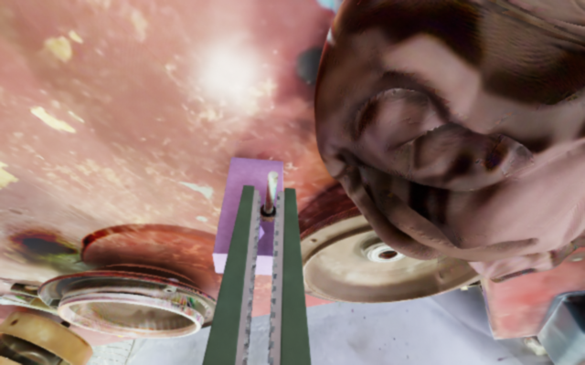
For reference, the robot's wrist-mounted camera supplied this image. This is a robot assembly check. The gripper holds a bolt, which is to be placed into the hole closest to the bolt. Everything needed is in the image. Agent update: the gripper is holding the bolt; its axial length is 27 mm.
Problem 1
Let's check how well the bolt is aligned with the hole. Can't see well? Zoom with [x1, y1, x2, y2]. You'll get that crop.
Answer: [210, 170, 320, 280]
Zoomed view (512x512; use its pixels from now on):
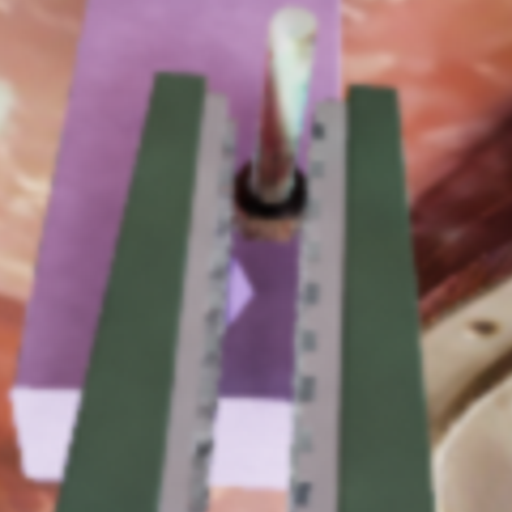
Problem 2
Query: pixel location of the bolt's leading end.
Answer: (267, 212)
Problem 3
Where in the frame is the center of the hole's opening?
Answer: (208, 289)
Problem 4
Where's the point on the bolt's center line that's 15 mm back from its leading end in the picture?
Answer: (276, 112)
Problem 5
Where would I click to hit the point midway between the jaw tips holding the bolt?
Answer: (271, 174)
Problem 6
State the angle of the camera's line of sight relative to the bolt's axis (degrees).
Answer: 38
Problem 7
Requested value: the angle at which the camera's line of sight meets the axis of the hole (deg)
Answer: 31
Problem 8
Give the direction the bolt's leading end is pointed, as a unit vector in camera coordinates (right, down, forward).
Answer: [-0.12, 0.71, 0.70]
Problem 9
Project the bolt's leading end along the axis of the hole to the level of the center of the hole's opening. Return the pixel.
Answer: (257, 309)
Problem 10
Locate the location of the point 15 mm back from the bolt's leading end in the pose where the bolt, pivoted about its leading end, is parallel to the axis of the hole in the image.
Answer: (278, 120)
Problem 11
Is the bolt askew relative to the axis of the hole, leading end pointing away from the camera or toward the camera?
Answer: toward
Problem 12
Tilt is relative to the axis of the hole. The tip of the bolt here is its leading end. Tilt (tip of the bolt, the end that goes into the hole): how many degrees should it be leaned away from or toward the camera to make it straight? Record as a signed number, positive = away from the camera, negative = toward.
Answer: 4°
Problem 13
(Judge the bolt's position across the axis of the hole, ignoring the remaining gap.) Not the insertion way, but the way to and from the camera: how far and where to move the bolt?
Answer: 2.2 mm farther from the camera
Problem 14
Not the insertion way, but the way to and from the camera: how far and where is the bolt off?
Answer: 2.2 mm too close to the camera
